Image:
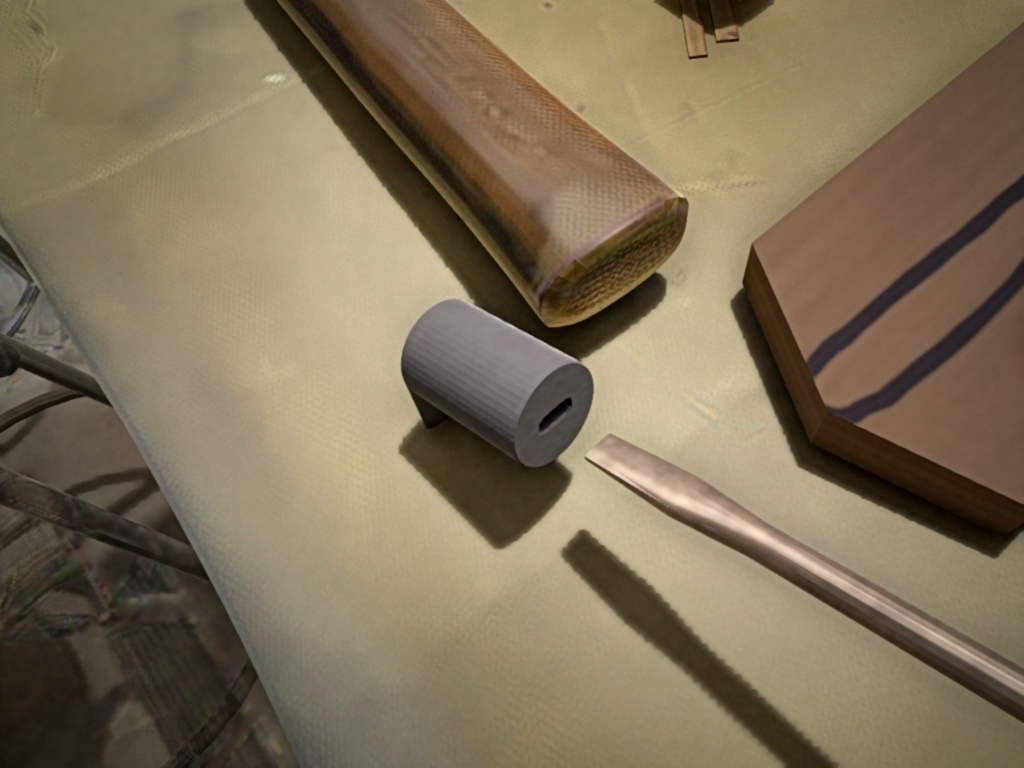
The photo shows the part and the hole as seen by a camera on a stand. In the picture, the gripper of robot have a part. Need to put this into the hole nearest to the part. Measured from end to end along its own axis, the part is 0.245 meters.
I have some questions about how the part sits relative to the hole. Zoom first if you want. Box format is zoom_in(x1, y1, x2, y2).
zoom_in(490, 340, 710, 560)
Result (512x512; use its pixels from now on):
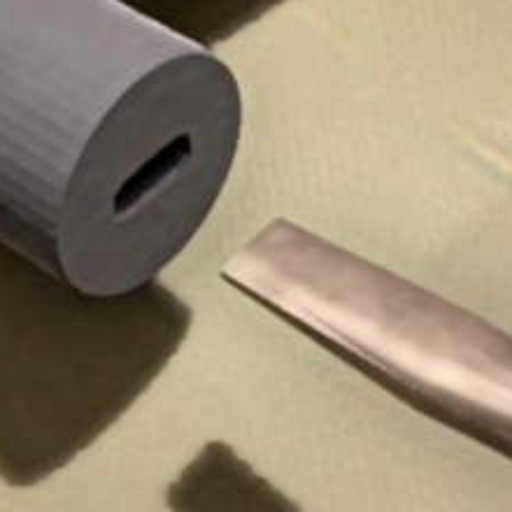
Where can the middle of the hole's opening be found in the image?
(153,176)
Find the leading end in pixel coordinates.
(250,247)
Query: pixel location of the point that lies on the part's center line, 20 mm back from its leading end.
(472,377)
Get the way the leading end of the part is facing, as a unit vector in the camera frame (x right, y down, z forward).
[-0.70, -0.40, 0.59]
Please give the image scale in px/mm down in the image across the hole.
13.0
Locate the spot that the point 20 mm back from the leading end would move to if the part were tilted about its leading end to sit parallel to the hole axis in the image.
(472,381)
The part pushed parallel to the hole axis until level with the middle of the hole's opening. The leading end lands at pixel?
(158,192)
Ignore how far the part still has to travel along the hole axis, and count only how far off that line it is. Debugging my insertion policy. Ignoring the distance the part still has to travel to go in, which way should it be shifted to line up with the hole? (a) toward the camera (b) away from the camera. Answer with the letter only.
a
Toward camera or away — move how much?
1.9 mm toward the camera.
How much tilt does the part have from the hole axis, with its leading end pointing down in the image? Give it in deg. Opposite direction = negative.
1
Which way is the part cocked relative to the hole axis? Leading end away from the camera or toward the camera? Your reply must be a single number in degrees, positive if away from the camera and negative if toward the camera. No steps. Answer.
1
